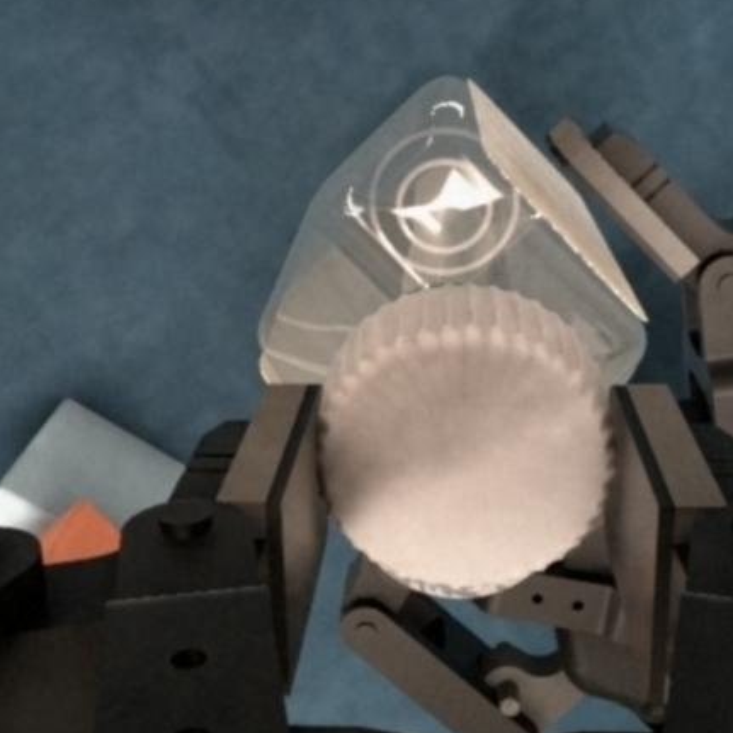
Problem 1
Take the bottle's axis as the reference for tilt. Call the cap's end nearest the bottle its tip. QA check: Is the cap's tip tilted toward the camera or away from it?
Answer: The tip is tilted 6° toward the camera.
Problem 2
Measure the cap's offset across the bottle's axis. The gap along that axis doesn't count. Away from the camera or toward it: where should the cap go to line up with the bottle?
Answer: Away from it
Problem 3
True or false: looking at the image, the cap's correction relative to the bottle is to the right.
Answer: False
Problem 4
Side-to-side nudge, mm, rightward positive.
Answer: -1.1 mm
